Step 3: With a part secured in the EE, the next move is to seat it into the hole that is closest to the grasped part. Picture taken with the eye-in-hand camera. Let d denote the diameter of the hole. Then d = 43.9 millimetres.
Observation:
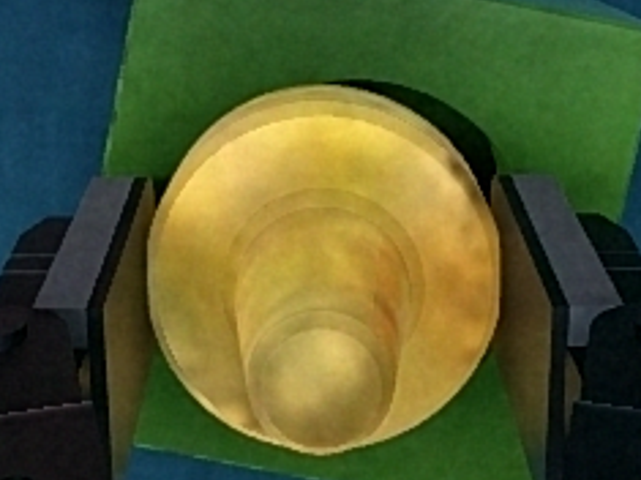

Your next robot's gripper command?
Swing the part's back end 3° away from the camera, pivoting on its leading end. Move the part 0.004 m right and 0.001 m away from the camera. Then slide it straight in.
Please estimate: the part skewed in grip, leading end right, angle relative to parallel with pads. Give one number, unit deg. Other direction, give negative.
1
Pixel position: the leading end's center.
(323, 248)
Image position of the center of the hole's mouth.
(358, 250)
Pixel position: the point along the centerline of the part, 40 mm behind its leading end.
(323, 351)
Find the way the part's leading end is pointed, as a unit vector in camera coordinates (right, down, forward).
[0.03, -0.08, 1.00]
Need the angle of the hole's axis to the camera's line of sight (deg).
17°
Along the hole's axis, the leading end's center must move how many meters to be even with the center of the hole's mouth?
0.001 m
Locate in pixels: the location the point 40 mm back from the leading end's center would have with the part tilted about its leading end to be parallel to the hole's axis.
(331, 372)
